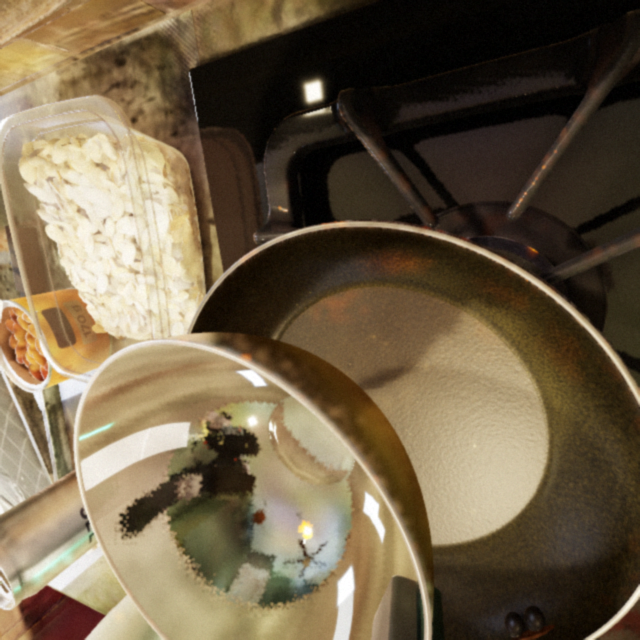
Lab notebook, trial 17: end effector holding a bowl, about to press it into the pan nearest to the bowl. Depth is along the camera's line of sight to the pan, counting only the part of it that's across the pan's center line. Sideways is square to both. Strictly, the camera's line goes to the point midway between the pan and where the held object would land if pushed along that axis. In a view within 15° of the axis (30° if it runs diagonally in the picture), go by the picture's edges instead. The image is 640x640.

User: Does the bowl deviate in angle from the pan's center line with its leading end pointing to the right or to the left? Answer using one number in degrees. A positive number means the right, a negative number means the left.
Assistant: 1
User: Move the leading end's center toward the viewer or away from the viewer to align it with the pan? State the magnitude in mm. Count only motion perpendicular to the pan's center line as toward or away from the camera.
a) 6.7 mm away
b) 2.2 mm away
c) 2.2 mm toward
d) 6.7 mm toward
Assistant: b
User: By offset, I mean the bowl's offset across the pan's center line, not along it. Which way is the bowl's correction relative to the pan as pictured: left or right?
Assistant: Right
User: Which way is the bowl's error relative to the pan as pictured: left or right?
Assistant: Left
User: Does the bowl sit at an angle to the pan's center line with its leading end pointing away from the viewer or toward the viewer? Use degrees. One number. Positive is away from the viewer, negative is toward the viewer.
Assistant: -1
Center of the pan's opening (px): [361, 466]
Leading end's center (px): [310, 440]
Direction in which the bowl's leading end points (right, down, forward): [0.45, -0.25, 0.86]
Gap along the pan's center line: 10.2 mm
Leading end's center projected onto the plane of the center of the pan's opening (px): [320, 428]
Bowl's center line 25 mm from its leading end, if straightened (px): [278, 476]
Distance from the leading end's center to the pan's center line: 23.2 mm
